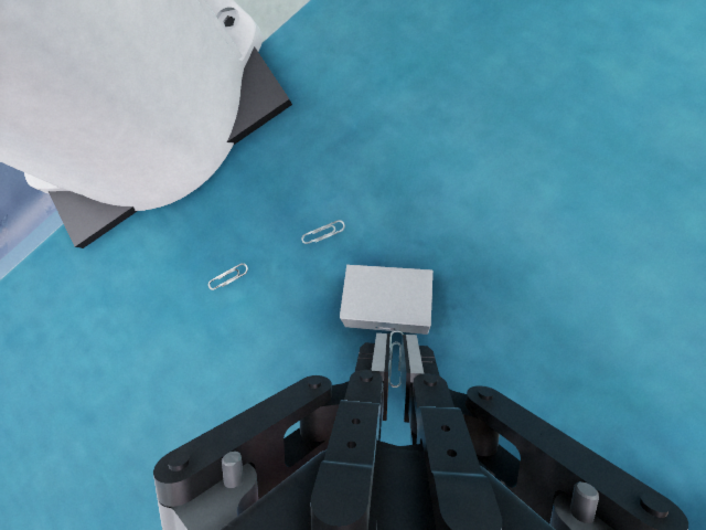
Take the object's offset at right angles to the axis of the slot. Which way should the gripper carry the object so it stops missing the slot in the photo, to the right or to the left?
It should carry it to the left.
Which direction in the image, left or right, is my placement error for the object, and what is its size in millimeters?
Right, 6.3 mm
